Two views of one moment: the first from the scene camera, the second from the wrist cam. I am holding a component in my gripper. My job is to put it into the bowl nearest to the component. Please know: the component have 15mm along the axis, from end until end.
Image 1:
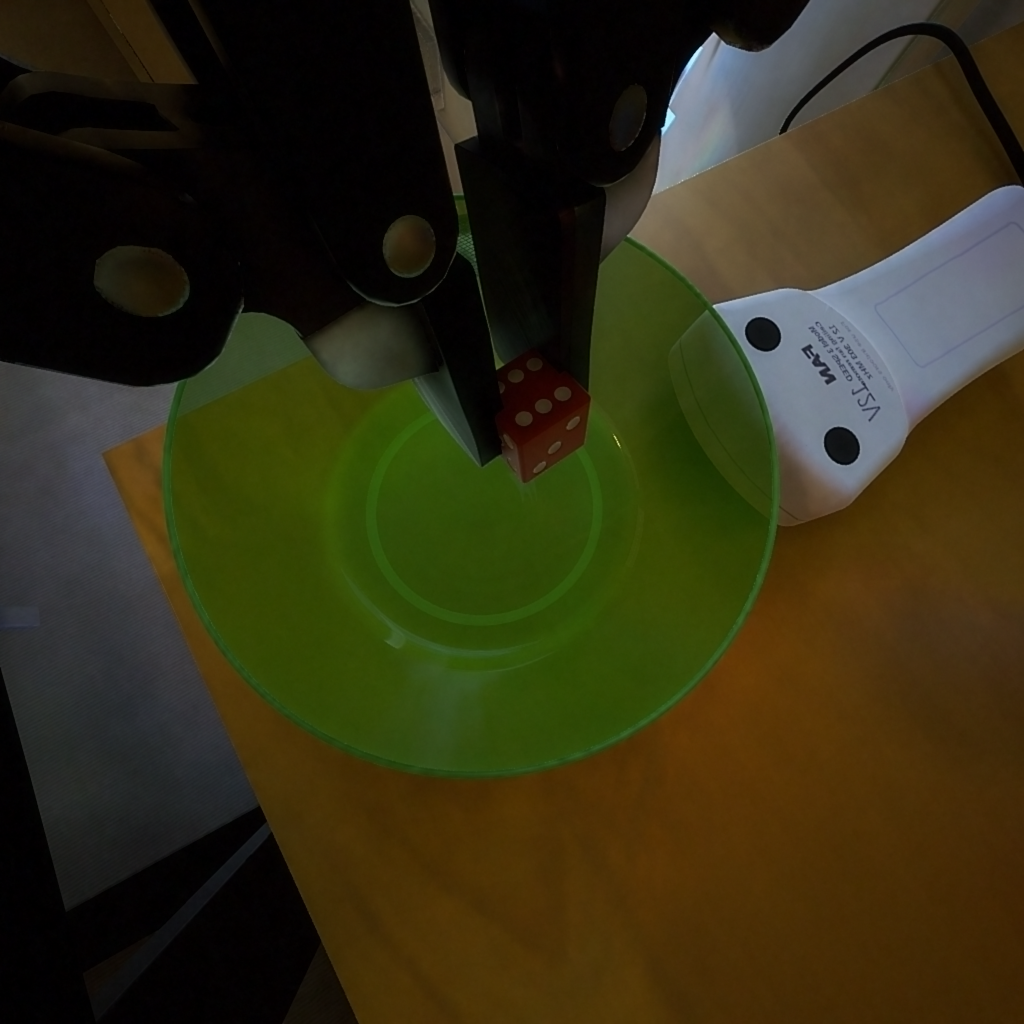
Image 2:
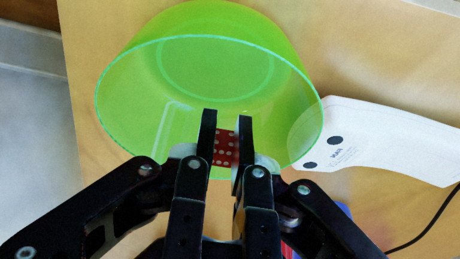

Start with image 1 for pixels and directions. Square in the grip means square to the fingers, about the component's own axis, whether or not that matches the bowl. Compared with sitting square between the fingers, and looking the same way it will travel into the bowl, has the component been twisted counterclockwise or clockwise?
clockwise
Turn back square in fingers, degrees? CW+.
-2°
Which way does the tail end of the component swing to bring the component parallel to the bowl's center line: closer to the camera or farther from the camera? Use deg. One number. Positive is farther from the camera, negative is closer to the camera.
-10
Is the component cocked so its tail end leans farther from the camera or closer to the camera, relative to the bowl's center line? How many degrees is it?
farther, 10 deg
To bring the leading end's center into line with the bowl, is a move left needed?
yes
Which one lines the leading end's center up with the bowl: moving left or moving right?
left
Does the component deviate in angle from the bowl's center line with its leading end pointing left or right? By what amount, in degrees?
right, 10 deg
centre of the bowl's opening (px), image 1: (483, 443)
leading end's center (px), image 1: (532, 439)
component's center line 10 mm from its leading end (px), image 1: (530, 407)
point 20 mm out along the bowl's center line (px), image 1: (482, 396)
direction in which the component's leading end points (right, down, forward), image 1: [0.08, 0.38, 0.92]
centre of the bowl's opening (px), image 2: (209, 125)
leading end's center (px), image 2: (221, 138)
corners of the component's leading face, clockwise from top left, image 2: (210, 126), (237, 130), (231, 150), (205, 145)
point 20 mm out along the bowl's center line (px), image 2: (205, 157)
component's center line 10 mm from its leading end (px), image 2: (220, 151)
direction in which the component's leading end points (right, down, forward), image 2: [0.02, -0.65, 0.76]
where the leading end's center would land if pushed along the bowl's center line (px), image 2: (221, 133)
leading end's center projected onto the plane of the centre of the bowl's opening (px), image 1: (531, 445)
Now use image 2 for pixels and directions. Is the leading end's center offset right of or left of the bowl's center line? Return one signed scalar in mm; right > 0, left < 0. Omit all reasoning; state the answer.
+7
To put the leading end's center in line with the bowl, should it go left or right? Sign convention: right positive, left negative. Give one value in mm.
-7
